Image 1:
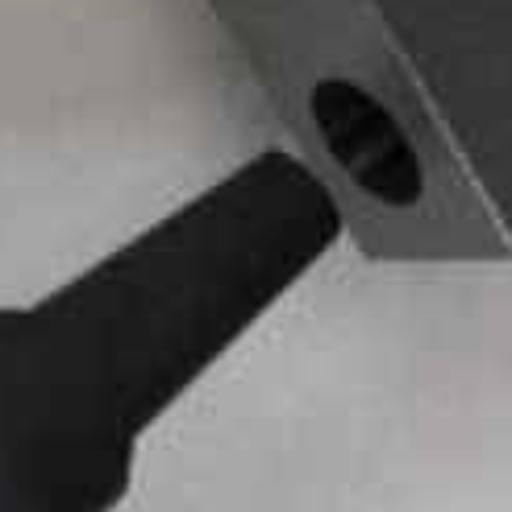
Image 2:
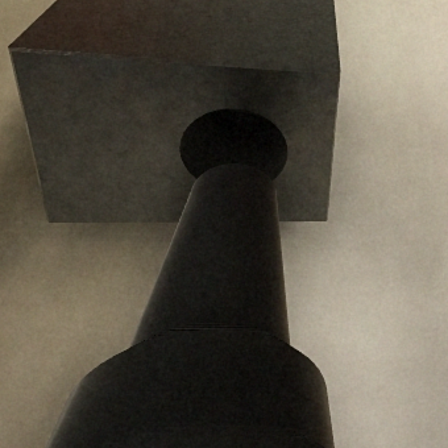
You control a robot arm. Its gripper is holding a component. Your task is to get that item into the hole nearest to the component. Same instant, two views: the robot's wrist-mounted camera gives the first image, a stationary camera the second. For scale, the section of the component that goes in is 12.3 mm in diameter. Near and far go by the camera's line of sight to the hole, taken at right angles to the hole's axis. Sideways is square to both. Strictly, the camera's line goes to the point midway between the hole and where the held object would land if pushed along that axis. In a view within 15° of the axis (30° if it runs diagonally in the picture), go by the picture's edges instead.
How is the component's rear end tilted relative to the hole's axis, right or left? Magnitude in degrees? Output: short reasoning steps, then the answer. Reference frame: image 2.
Leading end at (234, 195)
20 mm back along its center line: (217, 321)
If it were straight, that would be at (212, 322)
The difference has a component of 4.1 px right
At about 11.03 px/mm, that's 4.1 / 11.03 = 0.4 mm
Its rear end leans asin(0.4 / 20) = 1° that way, so its leading end points left
Answer: 1 degree right
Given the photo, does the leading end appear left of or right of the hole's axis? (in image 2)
right
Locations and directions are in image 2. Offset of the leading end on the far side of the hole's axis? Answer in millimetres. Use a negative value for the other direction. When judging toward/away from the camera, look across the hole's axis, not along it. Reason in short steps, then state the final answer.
Image 2: leading end at (234, 195), hole at (235, 152)
Image 1: leading end at (300, 195), hole at (366, 142)
Let g be the gap along the axis, d the offset away from image 2's camera, and s the offset to the right in image 2
s ≈ 0.9 mm
In image 2 it looks 5.4 mm out along the axis: 0.57 g + 0.82 d - 0.01 s = 5.4
In image 1 it looks 7.3 mm out along the axis: 0.89 g + 0.41 d + 0.18 s = 7.3
Solving: g = 7.3 mm, d = 1.5 mm
Answer: +1.5
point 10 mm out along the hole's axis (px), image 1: (283, 205)
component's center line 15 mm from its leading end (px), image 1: (175, 296)
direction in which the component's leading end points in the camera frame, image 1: [0.71, -0.56, 0.42]
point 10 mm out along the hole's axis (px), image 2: (226, 198)
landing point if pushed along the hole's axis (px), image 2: (240, 162)
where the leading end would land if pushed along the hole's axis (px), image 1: (360, 149)
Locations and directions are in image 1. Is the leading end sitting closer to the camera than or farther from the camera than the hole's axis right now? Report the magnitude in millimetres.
1.8 mm farther
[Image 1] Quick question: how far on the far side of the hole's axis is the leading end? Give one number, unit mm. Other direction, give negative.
+1.8
